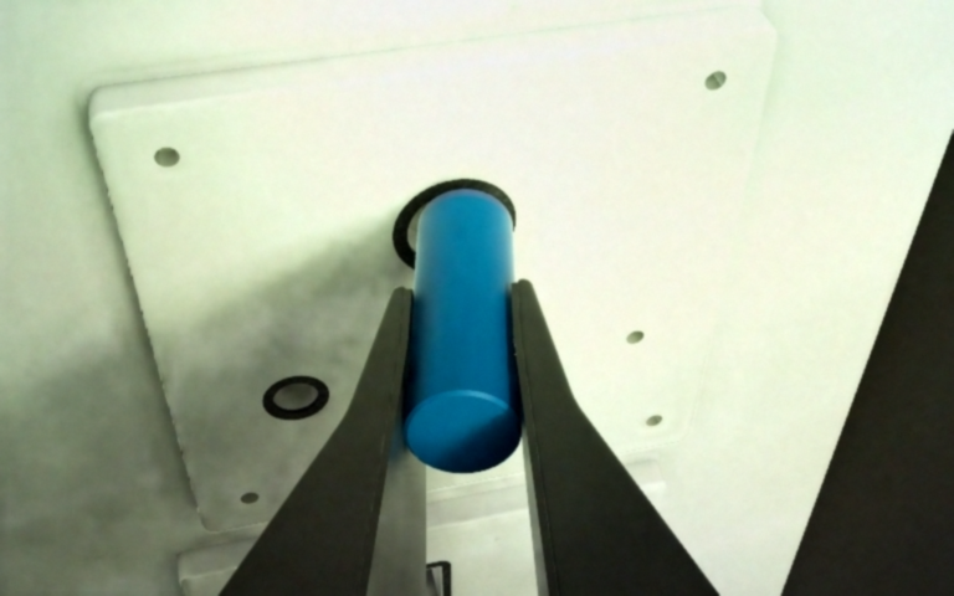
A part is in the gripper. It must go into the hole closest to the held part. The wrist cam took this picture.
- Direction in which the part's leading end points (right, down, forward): [0.00, -0.63, 0.78]
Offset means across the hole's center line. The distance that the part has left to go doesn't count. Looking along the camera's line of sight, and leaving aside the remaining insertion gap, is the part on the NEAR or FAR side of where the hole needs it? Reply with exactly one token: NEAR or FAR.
NEAR
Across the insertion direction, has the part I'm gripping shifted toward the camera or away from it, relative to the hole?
It has shifted toward the camera.
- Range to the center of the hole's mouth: 20.3 cm
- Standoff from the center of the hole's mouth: 6.7 mm
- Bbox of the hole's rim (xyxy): [407, 191, 502, 265]
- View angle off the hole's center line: 43°
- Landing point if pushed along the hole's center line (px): (456, 202)
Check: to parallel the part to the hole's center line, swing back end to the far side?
Yes
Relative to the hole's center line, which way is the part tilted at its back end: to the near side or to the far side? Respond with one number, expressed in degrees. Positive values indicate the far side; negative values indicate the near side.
-9
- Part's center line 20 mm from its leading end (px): (465, 301)
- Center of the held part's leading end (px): (465, 227)
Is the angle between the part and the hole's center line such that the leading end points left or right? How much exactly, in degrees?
Right, 11°
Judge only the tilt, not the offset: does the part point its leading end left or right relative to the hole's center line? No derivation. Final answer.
Right
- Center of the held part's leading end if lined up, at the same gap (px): (463, 254)
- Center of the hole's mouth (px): (454, 229)
